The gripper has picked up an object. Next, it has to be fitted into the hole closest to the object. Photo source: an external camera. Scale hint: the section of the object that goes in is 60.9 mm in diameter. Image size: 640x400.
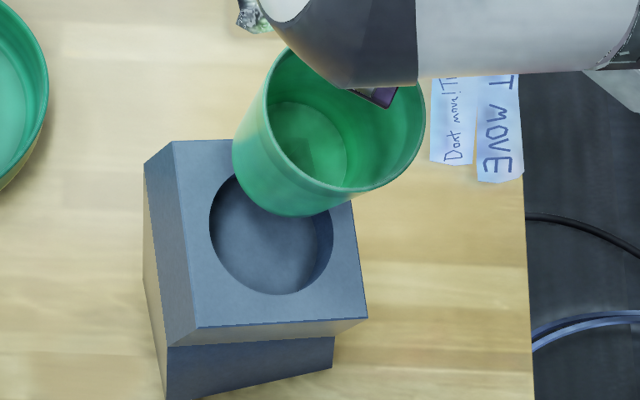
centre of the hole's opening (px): (271, 229)
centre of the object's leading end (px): (290, 158)
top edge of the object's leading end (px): (291, 99)
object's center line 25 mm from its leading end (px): (306, 144)
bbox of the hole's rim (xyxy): [209, 164, 333, 295]
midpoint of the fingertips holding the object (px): (357, 69)
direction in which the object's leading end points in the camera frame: [-0.29, 0.24, 0.93]
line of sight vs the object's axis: 22°
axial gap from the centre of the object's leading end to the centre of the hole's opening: 6.4 mm
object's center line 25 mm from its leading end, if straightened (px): (311, 143)
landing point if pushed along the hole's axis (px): (285, 162)
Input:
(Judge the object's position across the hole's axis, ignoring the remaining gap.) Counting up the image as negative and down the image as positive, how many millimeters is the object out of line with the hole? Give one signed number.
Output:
-32.9 mm
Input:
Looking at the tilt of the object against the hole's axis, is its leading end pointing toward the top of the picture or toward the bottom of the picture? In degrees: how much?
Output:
2° up
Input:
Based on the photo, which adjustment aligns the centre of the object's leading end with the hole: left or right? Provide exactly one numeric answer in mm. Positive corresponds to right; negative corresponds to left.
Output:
-6.4
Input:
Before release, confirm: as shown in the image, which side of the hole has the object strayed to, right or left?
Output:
Right
